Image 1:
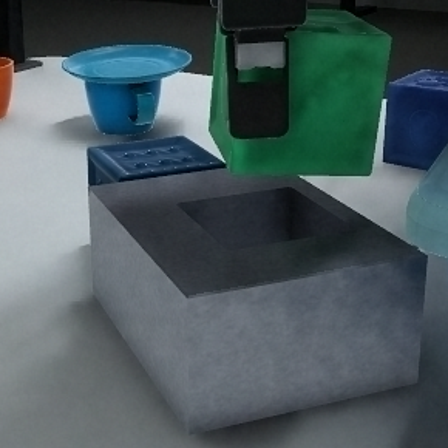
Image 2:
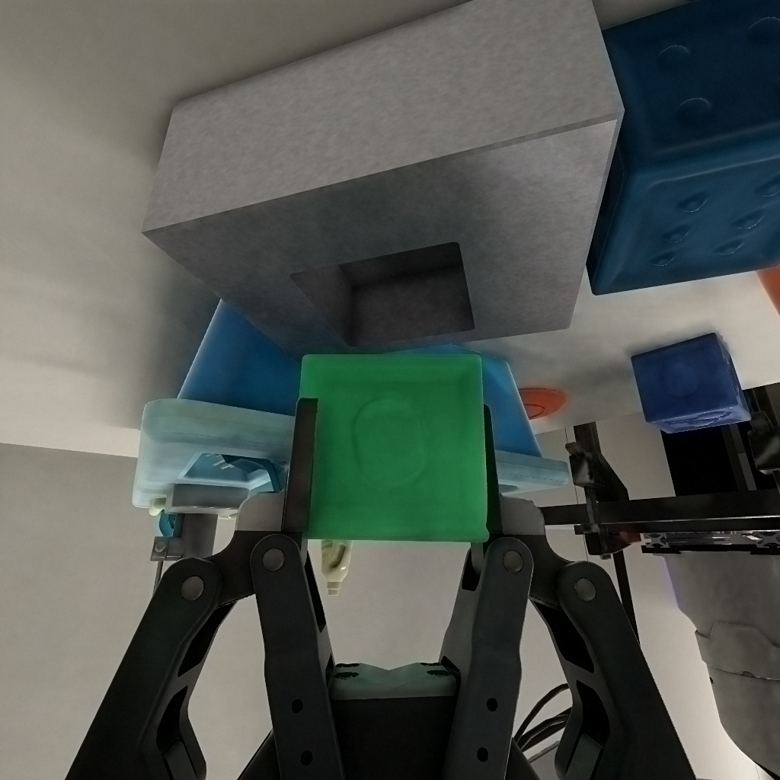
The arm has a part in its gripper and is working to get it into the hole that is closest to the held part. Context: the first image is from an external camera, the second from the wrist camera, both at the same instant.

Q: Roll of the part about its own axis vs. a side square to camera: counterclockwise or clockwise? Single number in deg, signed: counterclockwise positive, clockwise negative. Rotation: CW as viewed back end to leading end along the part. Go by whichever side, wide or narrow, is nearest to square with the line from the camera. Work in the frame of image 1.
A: 15
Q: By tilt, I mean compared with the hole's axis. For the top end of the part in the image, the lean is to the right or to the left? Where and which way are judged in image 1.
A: right
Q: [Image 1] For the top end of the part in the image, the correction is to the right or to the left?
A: left
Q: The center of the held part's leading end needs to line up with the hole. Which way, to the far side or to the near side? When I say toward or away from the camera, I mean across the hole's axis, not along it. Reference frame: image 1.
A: near side
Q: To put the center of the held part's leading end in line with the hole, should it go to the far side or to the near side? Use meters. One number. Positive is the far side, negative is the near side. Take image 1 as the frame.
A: -0.002
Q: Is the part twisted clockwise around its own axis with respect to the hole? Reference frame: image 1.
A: yes
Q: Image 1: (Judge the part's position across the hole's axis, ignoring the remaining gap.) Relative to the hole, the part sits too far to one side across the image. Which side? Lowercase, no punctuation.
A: right
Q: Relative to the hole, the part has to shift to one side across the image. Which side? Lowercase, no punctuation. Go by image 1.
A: left
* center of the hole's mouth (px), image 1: (262, 215)
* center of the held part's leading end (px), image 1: (285, 153)
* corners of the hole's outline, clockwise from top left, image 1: (175, 203), (290, 186), (357, 229), (227, 250)
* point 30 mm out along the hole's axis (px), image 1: (263, 145)
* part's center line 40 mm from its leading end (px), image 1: (295, 54)
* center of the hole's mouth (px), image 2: (392, 305)
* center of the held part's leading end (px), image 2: (393, 379)
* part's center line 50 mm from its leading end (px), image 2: (391, 523)
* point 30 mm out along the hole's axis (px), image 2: (393, 381)
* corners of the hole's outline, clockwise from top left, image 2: (287, 274), (458, 240), (475, 329), (349, 347)
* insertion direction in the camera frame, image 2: [-0.01, -0.94, 0.35]
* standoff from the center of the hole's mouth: 0.026 m
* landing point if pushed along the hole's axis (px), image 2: (393, 317)
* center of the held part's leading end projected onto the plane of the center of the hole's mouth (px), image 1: (283, 214)
